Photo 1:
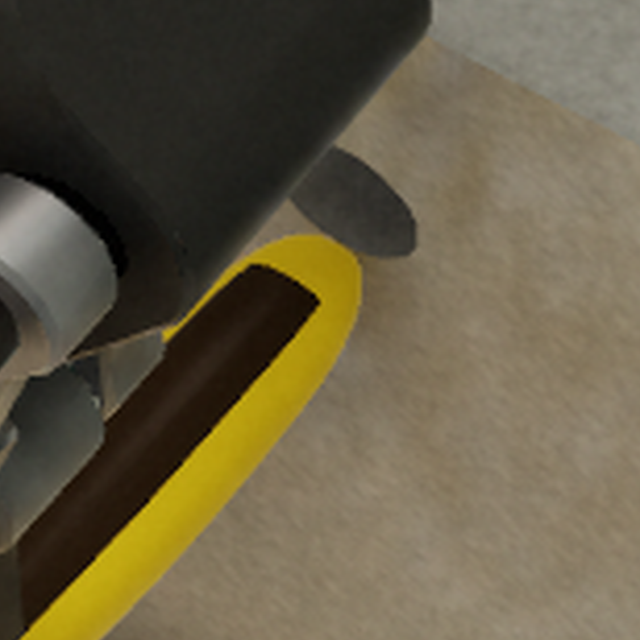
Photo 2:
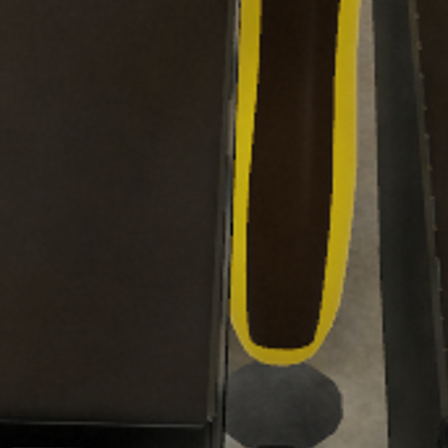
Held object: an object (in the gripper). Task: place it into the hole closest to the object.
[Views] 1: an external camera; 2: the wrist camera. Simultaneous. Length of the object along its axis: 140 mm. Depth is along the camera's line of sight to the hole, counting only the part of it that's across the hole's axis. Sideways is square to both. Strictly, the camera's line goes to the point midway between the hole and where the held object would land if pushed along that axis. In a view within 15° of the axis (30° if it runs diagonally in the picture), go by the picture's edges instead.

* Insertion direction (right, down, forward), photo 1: [0.60, -0.65, 0.47]
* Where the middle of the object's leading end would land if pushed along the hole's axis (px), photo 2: (279, 359)
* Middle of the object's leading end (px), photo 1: (336, 251)
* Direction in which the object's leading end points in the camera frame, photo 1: [0.60, -0.66, 0.45]
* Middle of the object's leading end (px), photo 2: (279, 354)
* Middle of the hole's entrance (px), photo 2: (278, 405)
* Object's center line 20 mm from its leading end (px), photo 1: (164, 445)
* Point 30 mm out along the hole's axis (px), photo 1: (87, 487)
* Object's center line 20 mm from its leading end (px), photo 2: (287, 216)
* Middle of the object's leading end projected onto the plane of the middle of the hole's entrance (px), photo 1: (343, 243)
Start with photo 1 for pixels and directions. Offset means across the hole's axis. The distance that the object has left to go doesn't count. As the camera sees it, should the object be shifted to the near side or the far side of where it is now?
the near side
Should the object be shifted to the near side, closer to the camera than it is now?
Yes
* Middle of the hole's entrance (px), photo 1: (343, 197)
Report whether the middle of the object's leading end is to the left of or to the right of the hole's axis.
Right
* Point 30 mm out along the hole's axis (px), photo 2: (286, 196)
